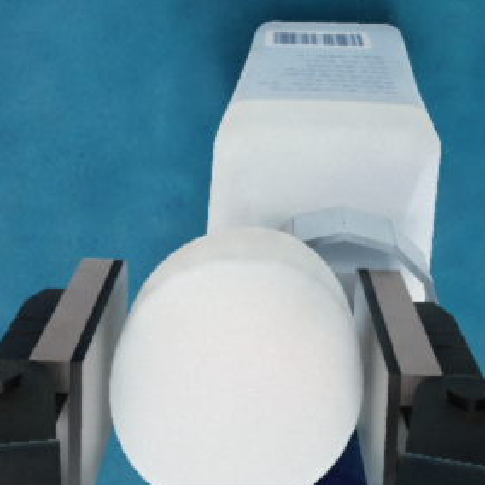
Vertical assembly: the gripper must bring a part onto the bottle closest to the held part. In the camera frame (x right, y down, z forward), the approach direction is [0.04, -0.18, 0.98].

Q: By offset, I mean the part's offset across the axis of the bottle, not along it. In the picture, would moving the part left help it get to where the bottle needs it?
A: No

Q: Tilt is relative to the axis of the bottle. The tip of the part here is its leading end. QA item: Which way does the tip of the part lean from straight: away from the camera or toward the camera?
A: The tip leans 10° away from the camera.

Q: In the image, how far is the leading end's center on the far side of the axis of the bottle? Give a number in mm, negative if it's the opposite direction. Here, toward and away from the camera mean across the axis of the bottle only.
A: -1

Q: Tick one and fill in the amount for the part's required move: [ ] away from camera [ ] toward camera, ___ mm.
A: Away from camera, 1 mm

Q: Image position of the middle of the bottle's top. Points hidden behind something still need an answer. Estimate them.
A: (340, 328)

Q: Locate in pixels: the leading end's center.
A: (239, 344)

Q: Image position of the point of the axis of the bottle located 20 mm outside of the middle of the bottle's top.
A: (348, 402)

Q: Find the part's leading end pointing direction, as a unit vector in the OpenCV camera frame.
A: [0.02, -0.01, 1.00]

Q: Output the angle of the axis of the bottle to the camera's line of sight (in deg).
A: 29

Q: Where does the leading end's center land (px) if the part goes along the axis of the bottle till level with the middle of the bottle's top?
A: (241, 323)
